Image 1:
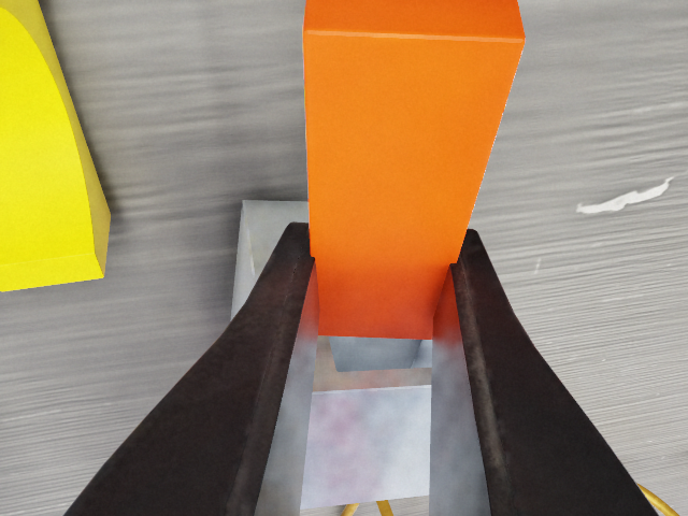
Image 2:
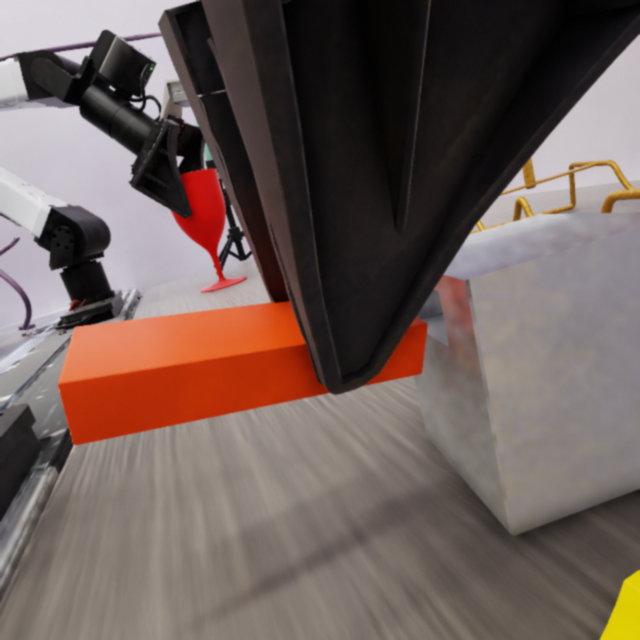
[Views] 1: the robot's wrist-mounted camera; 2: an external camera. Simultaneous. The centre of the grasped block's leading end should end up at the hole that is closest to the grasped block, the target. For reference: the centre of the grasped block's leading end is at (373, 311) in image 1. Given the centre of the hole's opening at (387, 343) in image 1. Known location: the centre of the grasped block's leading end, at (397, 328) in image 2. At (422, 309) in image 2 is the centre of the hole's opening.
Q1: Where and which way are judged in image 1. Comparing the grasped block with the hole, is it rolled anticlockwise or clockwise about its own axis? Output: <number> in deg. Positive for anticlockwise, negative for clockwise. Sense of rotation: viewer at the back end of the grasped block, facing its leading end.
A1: -11.8
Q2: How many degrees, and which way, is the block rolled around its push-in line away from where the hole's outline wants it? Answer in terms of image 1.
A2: 11.8° clockwise.
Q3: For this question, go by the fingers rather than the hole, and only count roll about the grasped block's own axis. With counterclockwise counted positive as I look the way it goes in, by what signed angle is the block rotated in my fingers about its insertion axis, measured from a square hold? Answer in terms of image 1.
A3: 2.6°
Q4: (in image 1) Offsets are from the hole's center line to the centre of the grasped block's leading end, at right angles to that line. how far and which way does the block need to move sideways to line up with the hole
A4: 5.4 mm right
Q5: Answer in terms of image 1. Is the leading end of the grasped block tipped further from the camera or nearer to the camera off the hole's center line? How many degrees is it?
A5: further, 15.8 degrees
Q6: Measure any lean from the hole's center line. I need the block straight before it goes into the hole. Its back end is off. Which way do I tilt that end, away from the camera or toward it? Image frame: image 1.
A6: Away from the camera.
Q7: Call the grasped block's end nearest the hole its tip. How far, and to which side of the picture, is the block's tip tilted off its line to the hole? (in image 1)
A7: 4.7° to the right
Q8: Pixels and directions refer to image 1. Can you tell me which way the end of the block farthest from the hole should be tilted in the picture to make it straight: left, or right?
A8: Right
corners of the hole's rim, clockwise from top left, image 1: (324, 320), (431, 317), (451, 366), (336, 372)
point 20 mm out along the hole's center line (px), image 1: (408, 282)
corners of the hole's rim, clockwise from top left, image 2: (399, 277), (438, 291), (449, 347), (409, 322)
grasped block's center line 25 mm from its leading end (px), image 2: (308, 343)
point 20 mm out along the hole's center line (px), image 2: (354, 330)
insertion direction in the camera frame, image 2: [0.95, -0.29, 0.10]
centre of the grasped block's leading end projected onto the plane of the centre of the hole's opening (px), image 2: (431, 318)
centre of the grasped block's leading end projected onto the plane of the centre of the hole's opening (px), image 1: (364, 338)
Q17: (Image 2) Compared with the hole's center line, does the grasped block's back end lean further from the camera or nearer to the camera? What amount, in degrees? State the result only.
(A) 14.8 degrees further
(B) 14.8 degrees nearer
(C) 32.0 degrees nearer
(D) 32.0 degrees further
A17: B
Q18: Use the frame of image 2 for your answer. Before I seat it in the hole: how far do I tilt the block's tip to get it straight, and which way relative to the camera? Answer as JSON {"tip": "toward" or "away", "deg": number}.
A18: {"tip": "toward", "deg": 14.8}
